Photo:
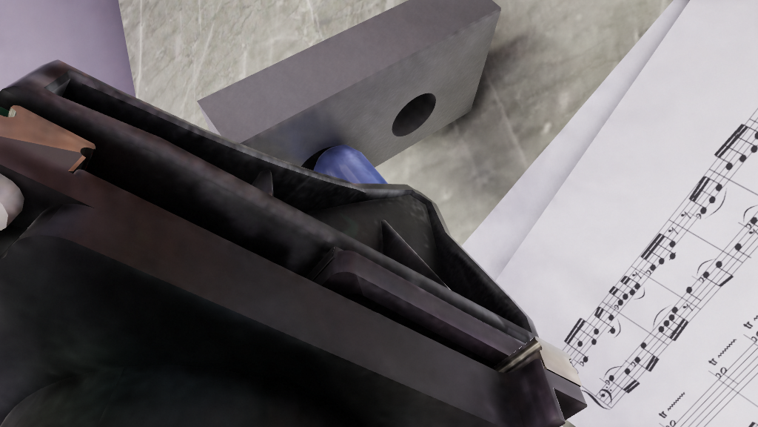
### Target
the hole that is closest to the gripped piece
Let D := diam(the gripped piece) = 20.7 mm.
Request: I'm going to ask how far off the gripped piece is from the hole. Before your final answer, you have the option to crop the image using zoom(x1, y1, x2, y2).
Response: zoom(260, 80, 410, 230)
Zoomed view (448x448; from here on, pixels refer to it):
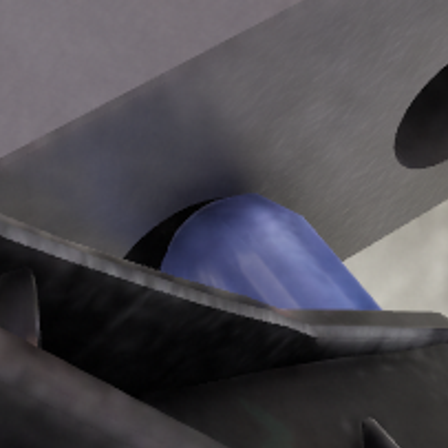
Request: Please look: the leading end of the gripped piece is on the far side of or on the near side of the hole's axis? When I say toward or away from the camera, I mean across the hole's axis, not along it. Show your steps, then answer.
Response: Leading end at [203, 228], hole at [182, 264]
Gap along the axis ≈ 0.6 mm
Pushed straight in, it lands at [201, 225]
Its miss has a component of 18.8 px to the near side
Scale that way ≈ 4.01 px/mm
Offset = 18.8 / 4.01 = 4.7 mm
So: Near side
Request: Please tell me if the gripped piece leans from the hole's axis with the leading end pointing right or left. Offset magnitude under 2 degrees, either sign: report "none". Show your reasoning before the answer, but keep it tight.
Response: Leading end at [203, 228]
10 mm back along its center line: [251, 286]
If it were straight, that would be at [248, 285]
The difference has a component of 1.5 px right
At about 8.2 px/mm, that's 1.5 / 8.2 = 0.2 mm
Its rear end leans asin(0.2 / 10) = 1° that way, so its leading end points left
So: none
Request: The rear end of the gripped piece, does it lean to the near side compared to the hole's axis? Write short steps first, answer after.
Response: Leading end at [203, 228]
10 mm back along its center line: [251, 286]
If it were straight, that would be at [248, 285]
The difference has a component of 3.4 px to the far side
At about 3.78 px/mm, that's 3.4 / 3.78 = 0.9 mm
Its rear end leans asin(0.9 / 10) = 5° that way, so its leading end points to the near side
So: No
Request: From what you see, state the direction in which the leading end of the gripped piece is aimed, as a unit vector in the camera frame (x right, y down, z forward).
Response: [-0.62, -0.74, 0.28]
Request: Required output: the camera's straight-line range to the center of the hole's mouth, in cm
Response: 18.7 cm
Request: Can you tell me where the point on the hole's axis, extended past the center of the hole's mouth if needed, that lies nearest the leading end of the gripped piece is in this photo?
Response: [184, 267]
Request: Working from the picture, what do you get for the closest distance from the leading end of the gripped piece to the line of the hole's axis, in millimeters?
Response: 6.7 mm
